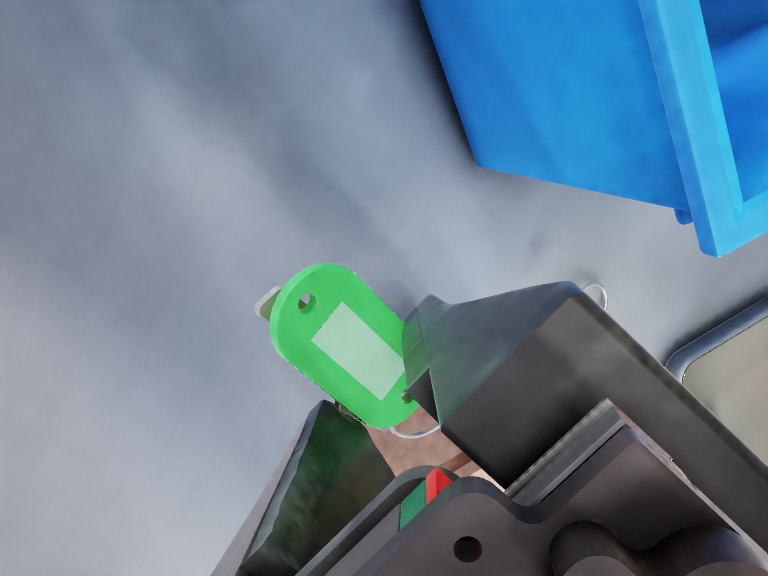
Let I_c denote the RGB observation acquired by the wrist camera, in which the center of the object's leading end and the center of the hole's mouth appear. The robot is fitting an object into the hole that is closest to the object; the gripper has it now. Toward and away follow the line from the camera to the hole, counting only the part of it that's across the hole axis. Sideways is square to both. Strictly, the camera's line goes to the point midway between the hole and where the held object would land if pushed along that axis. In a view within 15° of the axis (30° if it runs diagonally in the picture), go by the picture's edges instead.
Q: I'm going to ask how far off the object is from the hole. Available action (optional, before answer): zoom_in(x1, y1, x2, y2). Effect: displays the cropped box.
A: zoom_in(250, 206, 620, 576)
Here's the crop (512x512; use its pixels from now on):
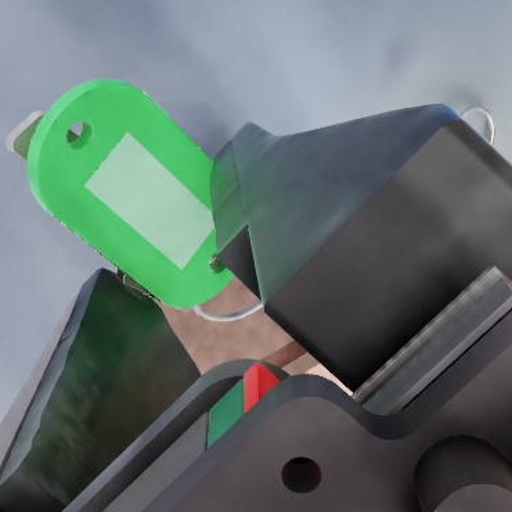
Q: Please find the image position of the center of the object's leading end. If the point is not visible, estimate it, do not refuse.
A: (265, 303)
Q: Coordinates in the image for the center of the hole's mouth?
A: (259, 370)
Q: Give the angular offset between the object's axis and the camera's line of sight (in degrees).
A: 39
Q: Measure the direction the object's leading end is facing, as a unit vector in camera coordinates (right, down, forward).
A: [0.54, 0.54, 0.65]
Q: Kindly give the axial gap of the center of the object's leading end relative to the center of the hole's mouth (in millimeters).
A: 14
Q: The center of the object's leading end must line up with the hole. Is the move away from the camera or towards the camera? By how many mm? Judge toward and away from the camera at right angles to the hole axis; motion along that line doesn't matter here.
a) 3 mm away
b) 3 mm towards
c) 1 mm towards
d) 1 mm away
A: a
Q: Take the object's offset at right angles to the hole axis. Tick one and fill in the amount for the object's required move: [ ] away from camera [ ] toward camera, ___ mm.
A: Away from camera, 3 mm
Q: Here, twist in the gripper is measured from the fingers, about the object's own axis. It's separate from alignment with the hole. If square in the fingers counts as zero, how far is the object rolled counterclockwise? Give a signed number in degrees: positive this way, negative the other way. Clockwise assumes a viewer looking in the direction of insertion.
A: 0
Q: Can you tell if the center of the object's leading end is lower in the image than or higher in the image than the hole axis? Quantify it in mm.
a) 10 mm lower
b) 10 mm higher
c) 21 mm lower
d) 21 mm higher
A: b
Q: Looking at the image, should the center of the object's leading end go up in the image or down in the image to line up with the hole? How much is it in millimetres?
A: 10 mm down
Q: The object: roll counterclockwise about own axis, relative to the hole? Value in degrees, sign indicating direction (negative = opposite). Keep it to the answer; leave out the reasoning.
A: 10
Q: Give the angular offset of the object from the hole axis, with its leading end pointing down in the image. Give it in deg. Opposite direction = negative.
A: -1
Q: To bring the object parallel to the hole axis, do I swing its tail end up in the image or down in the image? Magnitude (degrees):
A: 1 degree up
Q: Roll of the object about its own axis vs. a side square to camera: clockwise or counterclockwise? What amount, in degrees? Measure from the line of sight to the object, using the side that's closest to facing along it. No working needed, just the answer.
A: 14 degrees clockwise
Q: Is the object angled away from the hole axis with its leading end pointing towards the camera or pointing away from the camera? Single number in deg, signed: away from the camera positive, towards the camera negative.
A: -1
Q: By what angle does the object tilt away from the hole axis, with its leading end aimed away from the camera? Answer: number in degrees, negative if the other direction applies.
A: -1
